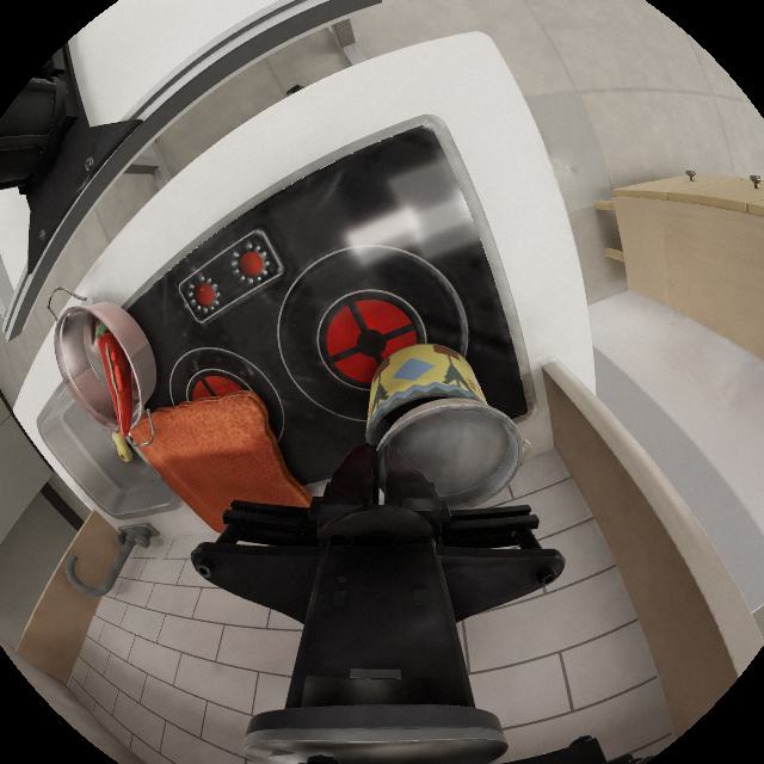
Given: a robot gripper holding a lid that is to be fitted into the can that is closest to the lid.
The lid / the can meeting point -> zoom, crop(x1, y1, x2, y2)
crop(270, 320, 550, 600)
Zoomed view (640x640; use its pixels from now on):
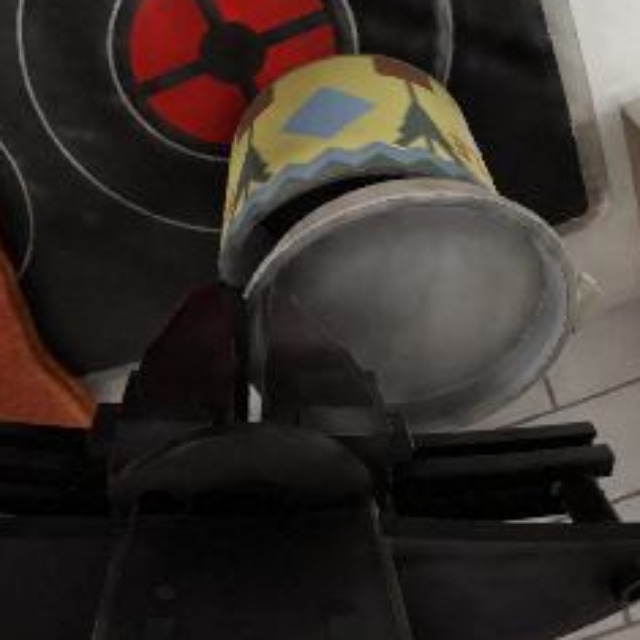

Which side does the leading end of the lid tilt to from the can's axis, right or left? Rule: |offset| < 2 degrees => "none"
none

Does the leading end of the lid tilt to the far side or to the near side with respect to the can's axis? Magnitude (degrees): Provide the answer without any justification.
near side, 0.5 degrees

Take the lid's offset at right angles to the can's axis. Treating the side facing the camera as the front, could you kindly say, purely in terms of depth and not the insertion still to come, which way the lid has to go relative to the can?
Toward the back

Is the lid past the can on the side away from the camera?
No
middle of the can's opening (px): [371, 298]
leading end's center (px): [404, 302]
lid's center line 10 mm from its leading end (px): [412, 339]
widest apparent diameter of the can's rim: 287 px
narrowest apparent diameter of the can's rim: 212 px
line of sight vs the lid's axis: 43.9 degrees
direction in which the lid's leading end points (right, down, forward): [0.01, -0.50, 0.87]
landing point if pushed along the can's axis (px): [400, 282]
